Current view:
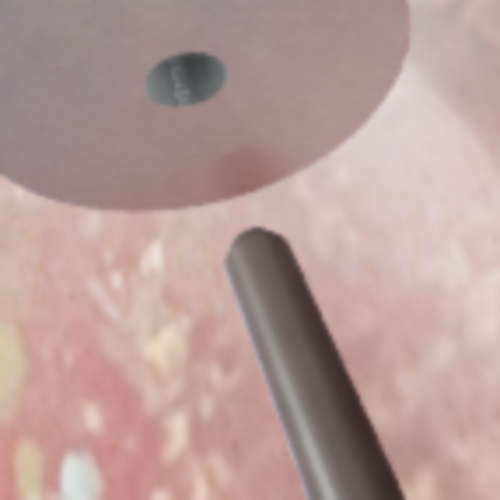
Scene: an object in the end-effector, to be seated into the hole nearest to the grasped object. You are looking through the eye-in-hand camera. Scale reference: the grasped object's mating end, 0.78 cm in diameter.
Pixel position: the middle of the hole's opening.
[185, 80]
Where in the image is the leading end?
[250, 240]
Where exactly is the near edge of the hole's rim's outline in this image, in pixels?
[179, 54]
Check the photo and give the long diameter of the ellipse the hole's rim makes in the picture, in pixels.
83
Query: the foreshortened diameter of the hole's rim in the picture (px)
52
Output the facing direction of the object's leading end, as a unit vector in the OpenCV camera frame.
[-0.30, -0.65, 0.69]
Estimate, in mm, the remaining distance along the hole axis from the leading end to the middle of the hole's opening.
17.8 mm
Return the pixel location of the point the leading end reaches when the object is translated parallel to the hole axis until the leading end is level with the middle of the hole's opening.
[217, 99]
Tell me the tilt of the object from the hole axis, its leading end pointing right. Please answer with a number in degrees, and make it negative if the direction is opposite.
-8
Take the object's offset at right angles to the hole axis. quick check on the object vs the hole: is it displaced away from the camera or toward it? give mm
away from the camera, 4.3 mm
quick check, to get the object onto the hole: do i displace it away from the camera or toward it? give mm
toward the camera, 4.3 mm
